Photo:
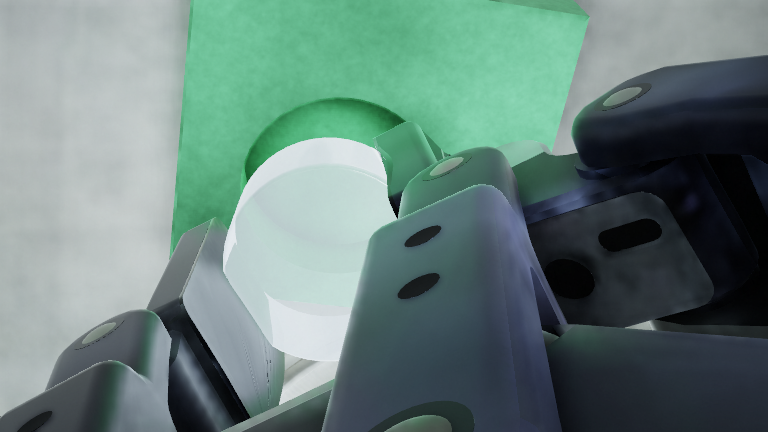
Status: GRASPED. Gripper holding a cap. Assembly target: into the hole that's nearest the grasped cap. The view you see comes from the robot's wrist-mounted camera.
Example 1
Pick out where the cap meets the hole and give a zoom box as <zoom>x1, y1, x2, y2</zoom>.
<zoom>190, 20, 540, 370</zoom>
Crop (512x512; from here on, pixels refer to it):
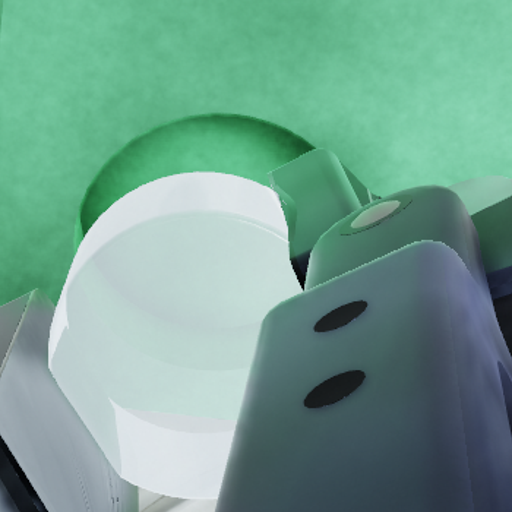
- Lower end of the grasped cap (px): (203, 306)
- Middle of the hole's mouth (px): (218, 248)
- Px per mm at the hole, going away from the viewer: 7.6
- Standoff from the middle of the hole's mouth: 14.6 mm
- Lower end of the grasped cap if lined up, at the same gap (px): (221, 307)
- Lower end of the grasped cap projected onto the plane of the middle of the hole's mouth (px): (201, 247)
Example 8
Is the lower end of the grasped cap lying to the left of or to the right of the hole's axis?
Left
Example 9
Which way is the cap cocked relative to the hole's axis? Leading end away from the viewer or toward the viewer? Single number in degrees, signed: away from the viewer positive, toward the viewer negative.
11
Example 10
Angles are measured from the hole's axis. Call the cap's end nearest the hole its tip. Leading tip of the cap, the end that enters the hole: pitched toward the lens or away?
Away
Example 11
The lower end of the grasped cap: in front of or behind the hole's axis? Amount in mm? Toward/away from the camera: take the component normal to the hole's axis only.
In front, 0.2 mm
